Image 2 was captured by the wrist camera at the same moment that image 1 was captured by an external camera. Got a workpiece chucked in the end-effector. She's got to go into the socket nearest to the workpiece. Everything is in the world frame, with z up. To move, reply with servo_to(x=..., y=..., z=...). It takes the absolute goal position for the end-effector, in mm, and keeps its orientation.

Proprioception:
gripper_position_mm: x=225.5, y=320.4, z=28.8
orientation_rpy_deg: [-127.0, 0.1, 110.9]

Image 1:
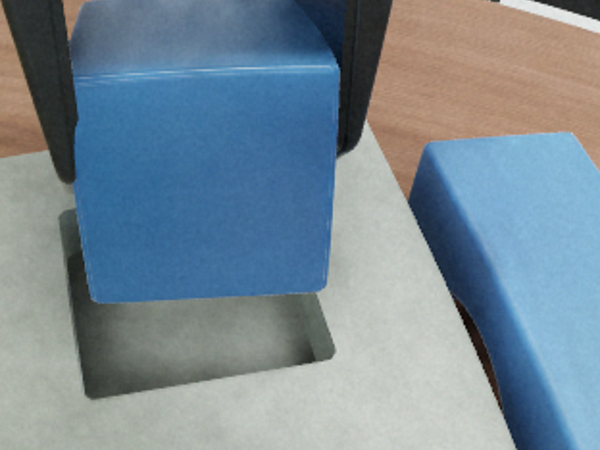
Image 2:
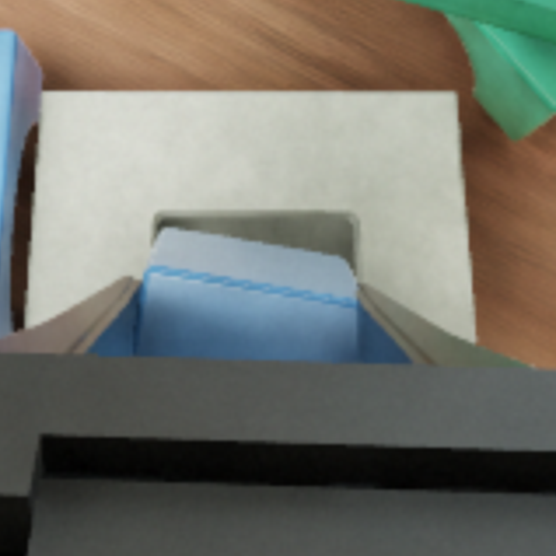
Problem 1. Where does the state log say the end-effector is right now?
x=225.5, y=320.4, z=28.8
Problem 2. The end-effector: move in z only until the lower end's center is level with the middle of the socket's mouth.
servo_to(x=225.5, y=320.4, z=23.3)
